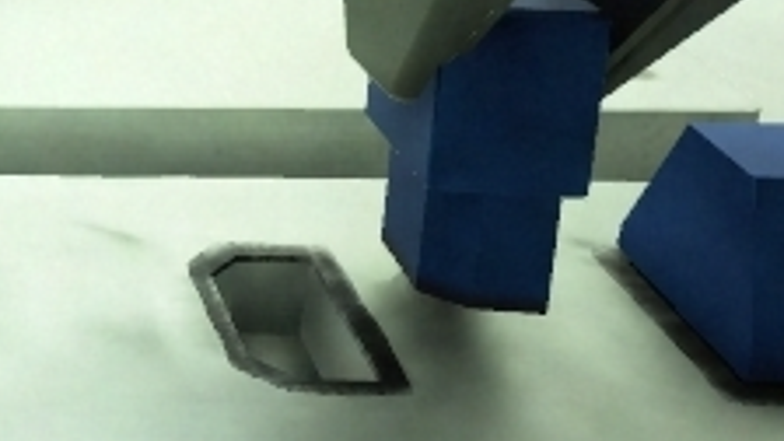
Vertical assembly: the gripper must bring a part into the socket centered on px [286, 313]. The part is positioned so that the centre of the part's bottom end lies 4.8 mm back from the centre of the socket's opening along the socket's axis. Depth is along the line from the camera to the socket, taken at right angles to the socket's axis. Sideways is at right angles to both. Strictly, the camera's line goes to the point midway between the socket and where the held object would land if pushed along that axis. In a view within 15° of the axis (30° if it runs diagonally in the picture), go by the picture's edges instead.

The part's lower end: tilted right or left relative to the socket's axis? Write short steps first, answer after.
Lower end at (453, 267)
10 mm back along its center line: (466, 156)
If it were straight, that would be at (472, 164)
The difference has a component of 6.7 px left
At about 13.35 px/mm, that's 6.7 / 13.35 = 0.5 mm
Its tail end leans asin(0.5 / 10) = 3° that way, so its lower end points right
Answer: right
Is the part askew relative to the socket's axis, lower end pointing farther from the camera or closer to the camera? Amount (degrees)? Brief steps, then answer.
Lower end at (453, 267)
10 mm back along its center line: (466, 156)
If it were straight, that would be at (472, 164)
The difference has a component of 8.3 px farther from the camera
At about 5.12 px/mm, that's 8.3 / 5.12 = 1.6 mm
Its tail end leans asin(1.6 / 10) = 9° that way, so its lower end points closer to the camera
Answer: closer, 9°
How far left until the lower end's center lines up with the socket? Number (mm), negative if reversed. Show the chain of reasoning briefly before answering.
Lower end at (453, 267), socket at (286, 313)
Gap along the axis ≈ 4.8 mm
Pushed straight in, it lands at (444, 314)
Its miss has a component of 156.7 px right
Scale that way ≈ 12.61 px/mm
Offset = 156.7 / 12.61 = 12.4 mm
Answer: 12.4
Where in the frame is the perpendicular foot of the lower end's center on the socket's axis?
(292, 266)
